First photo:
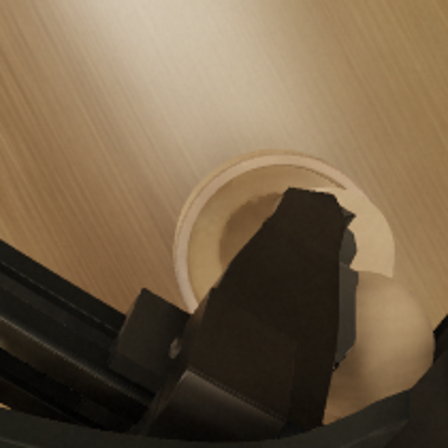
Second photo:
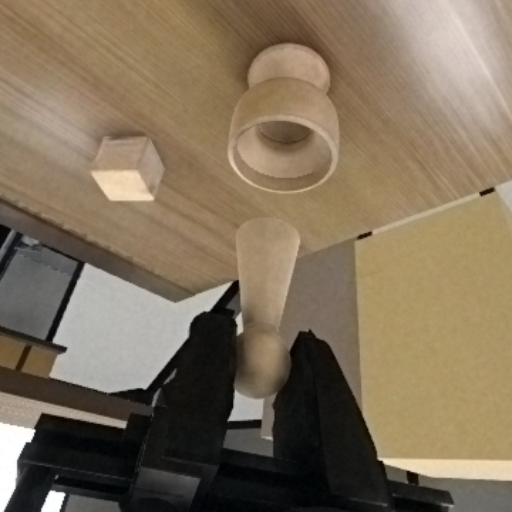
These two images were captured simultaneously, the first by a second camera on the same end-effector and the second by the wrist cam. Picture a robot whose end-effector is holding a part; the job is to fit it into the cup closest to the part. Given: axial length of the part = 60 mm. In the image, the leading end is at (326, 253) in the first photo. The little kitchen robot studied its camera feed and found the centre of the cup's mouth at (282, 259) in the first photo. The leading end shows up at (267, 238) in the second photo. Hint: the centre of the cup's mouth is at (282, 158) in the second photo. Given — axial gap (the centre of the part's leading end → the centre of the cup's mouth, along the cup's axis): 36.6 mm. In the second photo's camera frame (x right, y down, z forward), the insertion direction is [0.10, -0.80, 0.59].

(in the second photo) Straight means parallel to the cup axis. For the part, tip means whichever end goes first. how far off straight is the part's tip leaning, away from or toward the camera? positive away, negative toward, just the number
+8°
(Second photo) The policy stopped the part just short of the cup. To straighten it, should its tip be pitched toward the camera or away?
Its tip should be pitched toward the camera.
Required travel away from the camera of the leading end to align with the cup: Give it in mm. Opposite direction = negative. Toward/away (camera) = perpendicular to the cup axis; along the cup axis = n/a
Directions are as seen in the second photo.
-7
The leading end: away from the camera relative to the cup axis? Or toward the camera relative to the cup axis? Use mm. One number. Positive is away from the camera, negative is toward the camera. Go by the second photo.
7
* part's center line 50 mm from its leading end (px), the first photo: (359, 346)
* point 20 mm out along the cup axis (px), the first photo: (292, 273)
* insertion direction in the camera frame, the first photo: [-0.21, 0.04, 0.98]
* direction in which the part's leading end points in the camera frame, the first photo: [-0.15, -0.09, 0.98]
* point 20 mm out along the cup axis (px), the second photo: (278, 194)
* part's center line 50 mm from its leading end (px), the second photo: (257, 364)
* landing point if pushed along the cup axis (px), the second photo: (275, 169)
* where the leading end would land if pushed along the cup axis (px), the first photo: (302, 232)
